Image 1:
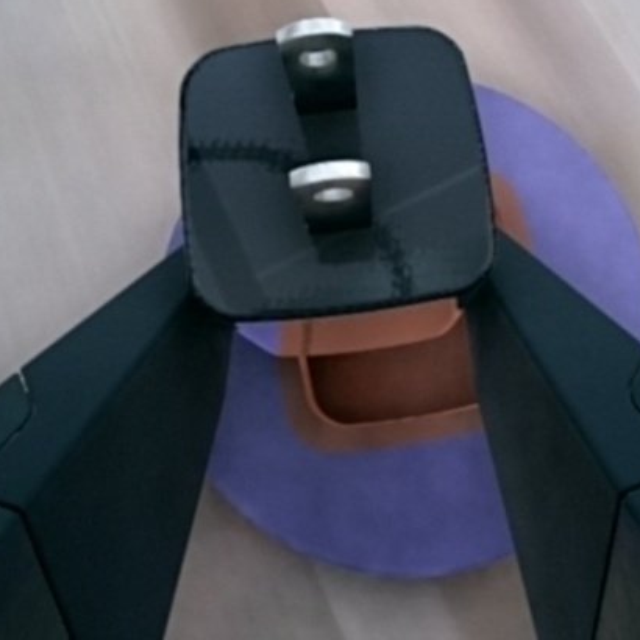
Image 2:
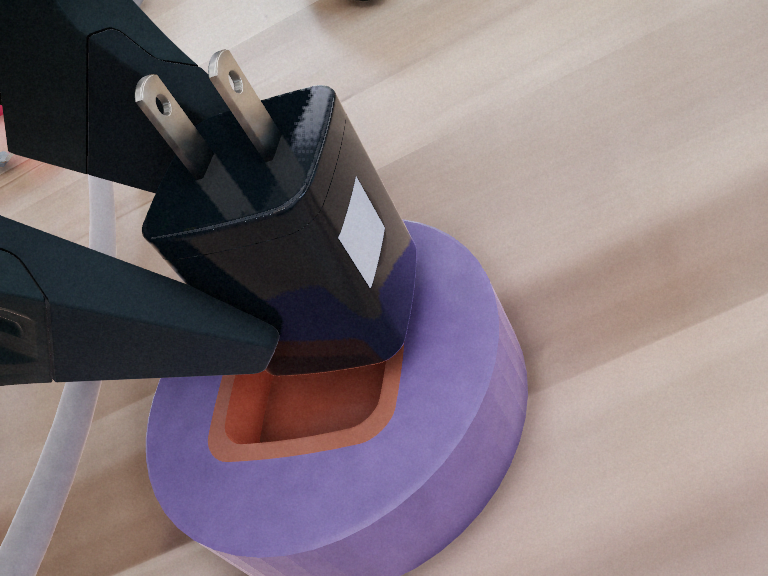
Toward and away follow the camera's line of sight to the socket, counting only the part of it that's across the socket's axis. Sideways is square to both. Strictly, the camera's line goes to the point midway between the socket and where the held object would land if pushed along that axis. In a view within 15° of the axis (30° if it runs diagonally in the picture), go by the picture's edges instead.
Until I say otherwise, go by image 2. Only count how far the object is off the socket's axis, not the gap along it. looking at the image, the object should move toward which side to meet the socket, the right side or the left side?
the left side
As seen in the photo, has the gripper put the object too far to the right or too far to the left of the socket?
It has put it too far to the right.
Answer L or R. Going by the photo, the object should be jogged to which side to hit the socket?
L
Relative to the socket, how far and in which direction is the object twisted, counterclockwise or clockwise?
It's twisted 2° clockwise.
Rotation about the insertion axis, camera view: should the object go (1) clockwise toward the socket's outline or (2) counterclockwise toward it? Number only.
2
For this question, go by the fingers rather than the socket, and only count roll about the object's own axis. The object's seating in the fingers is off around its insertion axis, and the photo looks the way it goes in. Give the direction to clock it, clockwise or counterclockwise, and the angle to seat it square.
clockwise, 5°
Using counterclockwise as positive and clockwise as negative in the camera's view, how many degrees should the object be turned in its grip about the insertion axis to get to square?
-5°
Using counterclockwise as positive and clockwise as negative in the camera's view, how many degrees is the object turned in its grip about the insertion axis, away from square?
+5°
